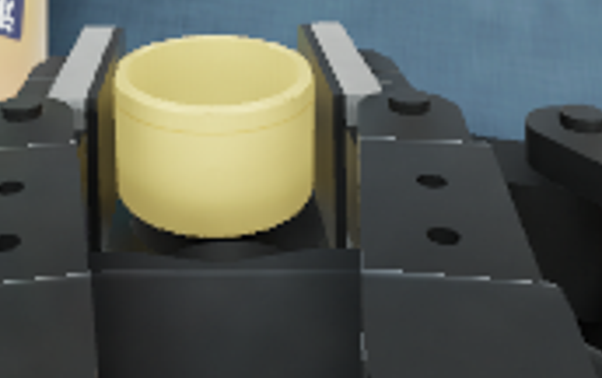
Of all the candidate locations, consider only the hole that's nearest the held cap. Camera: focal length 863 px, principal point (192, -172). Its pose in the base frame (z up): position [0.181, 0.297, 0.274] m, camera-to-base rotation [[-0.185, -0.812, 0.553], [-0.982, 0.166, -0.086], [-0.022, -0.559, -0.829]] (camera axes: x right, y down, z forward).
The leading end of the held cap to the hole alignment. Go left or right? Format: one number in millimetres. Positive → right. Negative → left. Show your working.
Leading end at (214, 185), hole at (230, 216)
Gap along the axis ≈ 5.6 mm
Pushed straight in, it lands at (215, 221)
Its miss has a component of 15.0 px left
Scale that way ≈ 6.41 px/mm
Offset = 15.0 / 6.41 = 2.3 mm
=> 2.3
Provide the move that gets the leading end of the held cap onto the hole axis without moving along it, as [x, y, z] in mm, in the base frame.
[0.5, -2.5, -1.3]
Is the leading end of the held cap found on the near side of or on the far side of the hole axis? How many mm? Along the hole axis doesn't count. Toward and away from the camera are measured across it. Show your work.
Leading end at (214, 185), hole at (230, 216)
Gap along the axis ≈ 5.6 mm
Pushed straight in, it lands at (215, 221)
Its miss has a component of 4.7 px to the near side
Scale that way ≈ 2.86 px/mm
Offset = 4.7 / 2.86 = 1.6 mm
=> near side, 1.6 mm
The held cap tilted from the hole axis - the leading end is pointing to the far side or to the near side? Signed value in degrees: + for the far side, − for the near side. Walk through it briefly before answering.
If it were straight, the held cap would be seen about 68° from end-on
It's seen about 62° from end-on
Its back end leans 68 - 62 = 6° to the near side, so its leading end points to the far side
=> 6
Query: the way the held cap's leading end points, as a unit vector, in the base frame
[-0.75, 0.14, -0.64]
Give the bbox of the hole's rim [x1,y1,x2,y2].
[131, 177, 331, 266]
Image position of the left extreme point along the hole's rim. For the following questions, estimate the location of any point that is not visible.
(131, 218)
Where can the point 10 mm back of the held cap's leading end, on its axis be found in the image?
(213, 123)
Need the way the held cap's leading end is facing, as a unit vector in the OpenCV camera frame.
[0.02, 0.99, 0.10]
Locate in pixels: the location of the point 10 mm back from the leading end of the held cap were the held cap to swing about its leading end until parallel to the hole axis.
(213, 121)
